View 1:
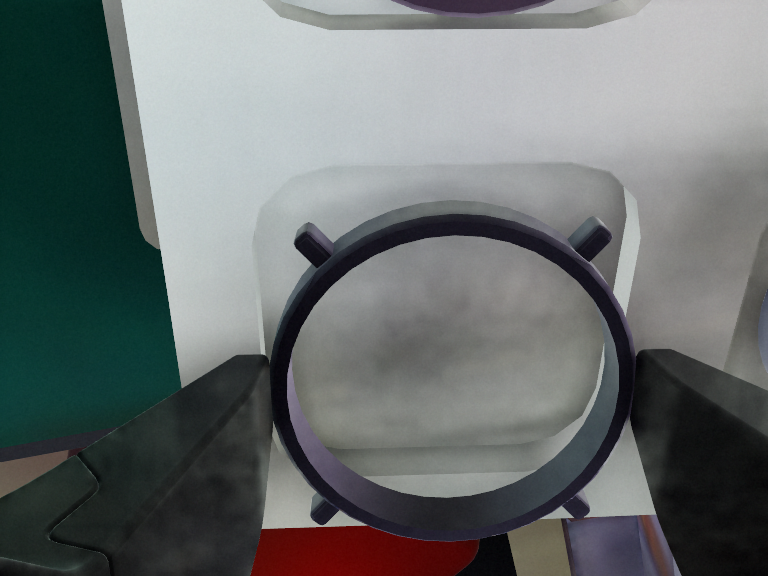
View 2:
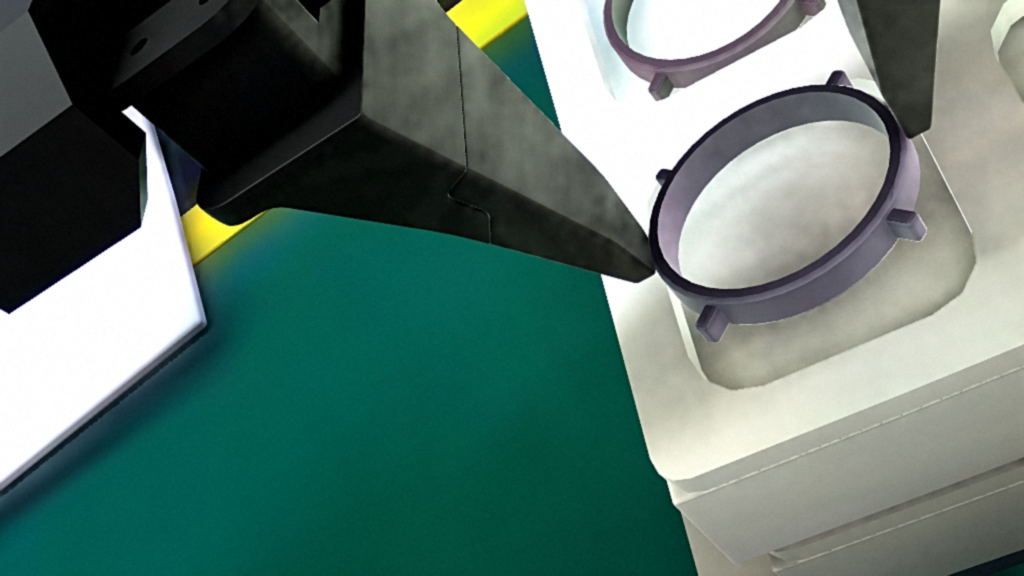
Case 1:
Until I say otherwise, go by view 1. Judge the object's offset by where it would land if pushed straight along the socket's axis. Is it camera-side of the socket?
No.
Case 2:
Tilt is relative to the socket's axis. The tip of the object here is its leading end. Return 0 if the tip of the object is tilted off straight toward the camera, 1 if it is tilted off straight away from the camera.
1
